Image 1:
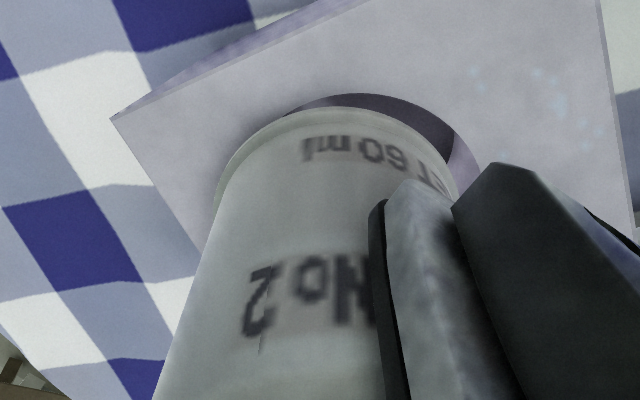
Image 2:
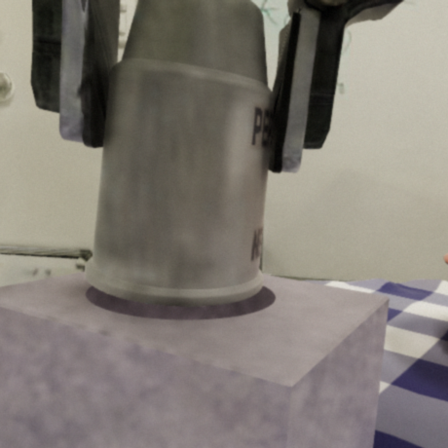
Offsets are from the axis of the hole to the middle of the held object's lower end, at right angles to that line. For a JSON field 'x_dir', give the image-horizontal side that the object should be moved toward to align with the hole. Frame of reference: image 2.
right

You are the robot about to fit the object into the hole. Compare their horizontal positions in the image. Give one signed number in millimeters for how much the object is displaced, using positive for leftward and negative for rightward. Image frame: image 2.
+2.1 mm

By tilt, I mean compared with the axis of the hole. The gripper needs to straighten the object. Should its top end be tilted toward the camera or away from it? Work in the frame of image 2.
away

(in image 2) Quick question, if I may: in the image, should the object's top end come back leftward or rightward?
It should come back 2° leftward.

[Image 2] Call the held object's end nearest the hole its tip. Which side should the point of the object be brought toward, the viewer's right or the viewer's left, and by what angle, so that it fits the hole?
The viewer's right, 2°

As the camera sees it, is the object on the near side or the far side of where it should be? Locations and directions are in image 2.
the far side
